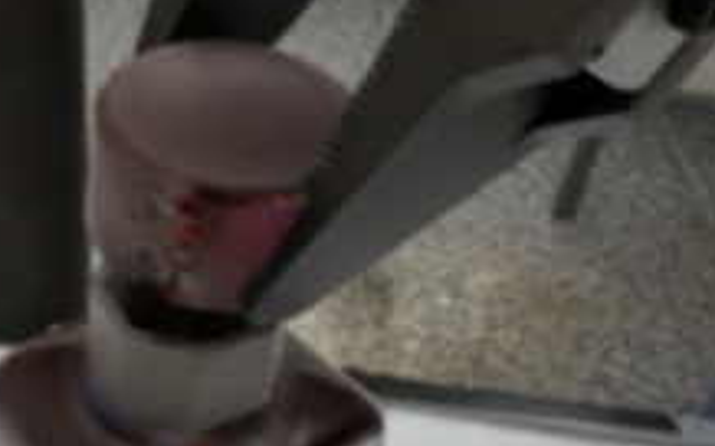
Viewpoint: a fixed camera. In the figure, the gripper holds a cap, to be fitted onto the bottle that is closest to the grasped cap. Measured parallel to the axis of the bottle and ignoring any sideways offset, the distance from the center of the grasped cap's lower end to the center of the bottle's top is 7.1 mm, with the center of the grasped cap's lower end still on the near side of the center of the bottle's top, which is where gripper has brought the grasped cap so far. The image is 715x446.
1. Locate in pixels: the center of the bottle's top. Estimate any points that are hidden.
[190, 281]
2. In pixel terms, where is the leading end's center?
[212, 222]
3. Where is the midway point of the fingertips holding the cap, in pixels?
[185, 238]
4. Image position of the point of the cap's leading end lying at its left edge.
[85, 206]
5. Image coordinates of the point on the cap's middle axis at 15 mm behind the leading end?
[234, 106]
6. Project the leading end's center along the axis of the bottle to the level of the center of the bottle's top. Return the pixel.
[208, 273]
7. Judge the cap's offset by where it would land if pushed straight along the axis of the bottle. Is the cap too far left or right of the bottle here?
right
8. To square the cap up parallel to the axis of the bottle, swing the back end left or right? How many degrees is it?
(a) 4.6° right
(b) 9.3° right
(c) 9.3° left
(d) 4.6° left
d
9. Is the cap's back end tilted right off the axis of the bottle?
yes
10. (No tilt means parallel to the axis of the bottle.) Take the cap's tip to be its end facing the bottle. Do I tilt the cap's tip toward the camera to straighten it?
Yes.
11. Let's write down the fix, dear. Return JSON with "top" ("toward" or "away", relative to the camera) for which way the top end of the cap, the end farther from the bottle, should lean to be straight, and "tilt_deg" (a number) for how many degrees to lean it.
{"top": "away", "tilt_deg": 3.6}
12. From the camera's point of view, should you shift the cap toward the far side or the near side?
The near side
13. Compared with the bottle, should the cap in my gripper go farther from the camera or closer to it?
It should go closer to the camera.
